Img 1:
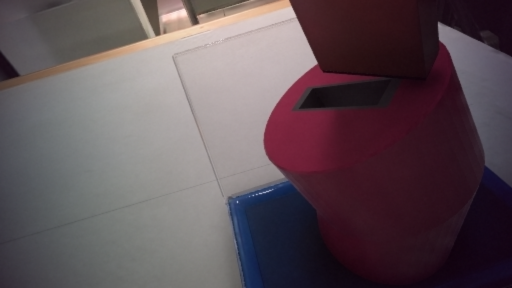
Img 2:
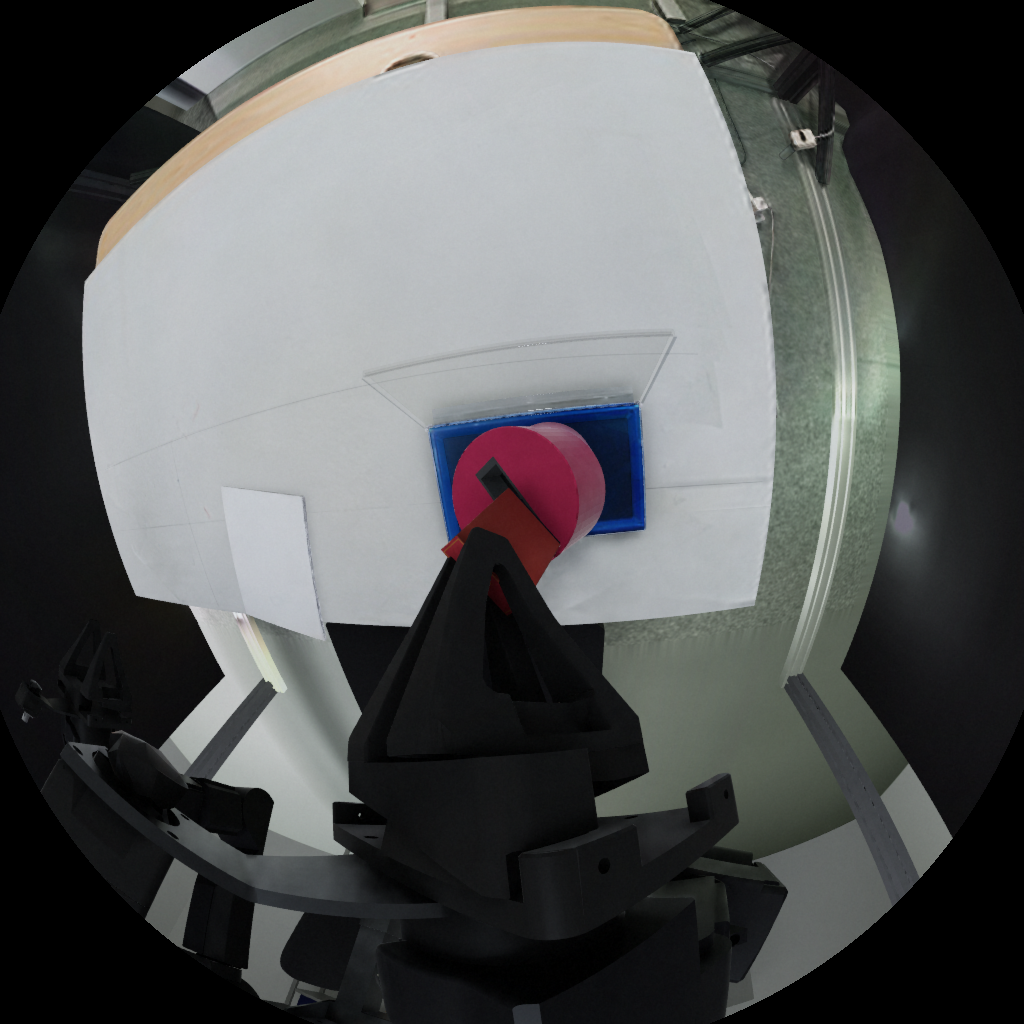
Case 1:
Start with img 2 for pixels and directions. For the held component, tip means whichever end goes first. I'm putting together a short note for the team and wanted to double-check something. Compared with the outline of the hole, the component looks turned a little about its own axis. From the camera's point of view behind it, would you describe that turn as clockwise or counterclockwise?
Clockwise
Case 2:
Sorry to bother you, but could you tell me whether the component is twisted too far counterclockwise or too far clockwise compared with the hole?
Clockwise
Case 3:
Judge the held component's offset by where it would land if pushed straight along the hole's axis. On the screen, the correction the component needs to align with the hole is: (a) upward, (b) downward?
(a) upward
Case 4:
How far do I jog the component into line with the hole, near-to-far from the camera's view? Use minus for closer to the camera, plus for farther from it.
+9.2 mm
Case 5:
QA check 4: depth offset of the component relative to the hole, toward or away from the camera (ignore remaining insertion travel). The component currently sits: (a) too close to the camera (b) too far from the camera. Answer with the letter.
a
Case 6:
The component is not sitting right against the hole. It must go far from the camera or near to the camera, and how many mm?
Far from the camera, by 9.2 mm.
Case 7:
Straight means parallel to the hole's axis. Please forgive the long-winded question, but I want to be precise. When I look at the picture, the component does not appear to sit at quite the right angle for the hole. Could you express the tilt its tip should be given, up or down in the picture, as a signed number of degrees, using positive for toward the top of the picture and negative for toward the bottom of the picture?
-14.7°
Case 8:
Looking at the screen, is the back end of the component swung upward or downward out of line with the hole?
downward
